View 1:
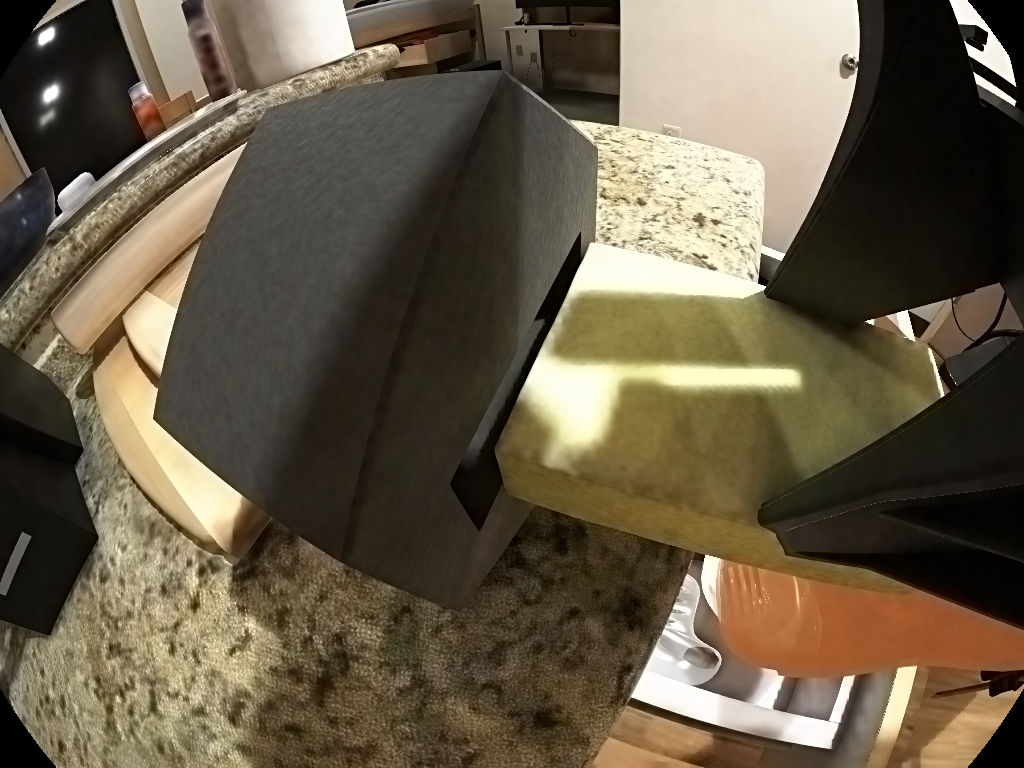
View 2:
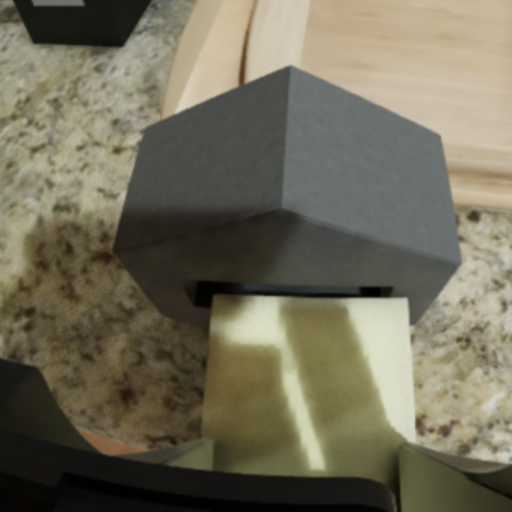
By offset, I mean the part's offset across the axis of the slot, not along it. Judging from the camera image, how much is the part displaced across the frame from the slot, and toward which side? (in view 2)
8.6 mm toward the right

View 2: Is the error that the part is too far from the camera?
Yes

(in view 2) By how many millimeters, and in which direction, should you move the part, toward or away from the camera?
4.7 mm toward the camera

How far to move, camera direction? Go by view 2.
4.7 mm toward the camera.
